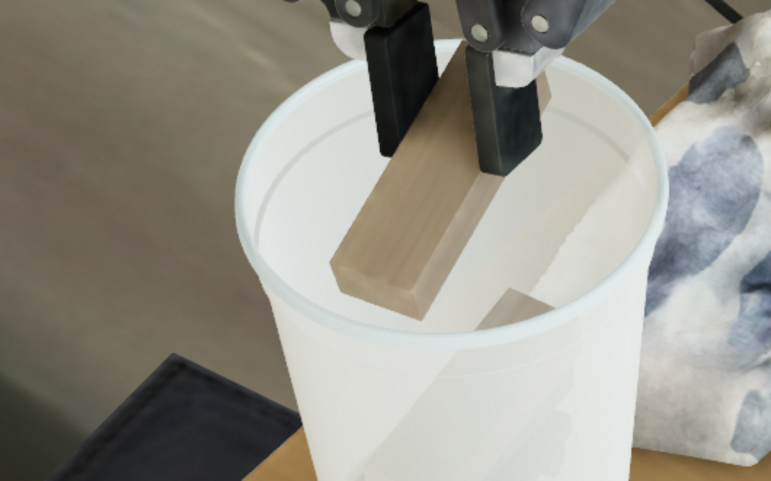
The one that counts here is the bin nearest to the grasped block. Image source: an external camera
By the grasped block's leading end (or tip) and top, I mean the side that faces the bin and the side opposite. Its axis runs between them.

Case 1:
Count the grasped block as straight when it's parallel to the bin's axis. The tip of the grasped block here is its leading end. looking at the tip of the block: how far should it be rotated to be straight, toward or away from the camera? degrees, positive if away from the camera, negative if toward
-11.8°

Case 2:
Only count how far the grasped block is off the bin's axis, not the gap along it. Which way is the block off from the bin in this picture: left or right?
left

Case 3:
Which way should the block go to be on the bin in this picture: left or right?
right

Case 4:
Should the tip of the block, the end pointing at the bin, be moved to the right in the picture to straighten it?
No

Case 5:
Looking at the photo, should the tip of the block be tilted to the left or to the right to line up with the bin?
To the left.

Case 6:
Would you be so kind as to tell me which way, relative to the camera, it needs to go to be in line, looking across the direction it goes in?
Away from the camera
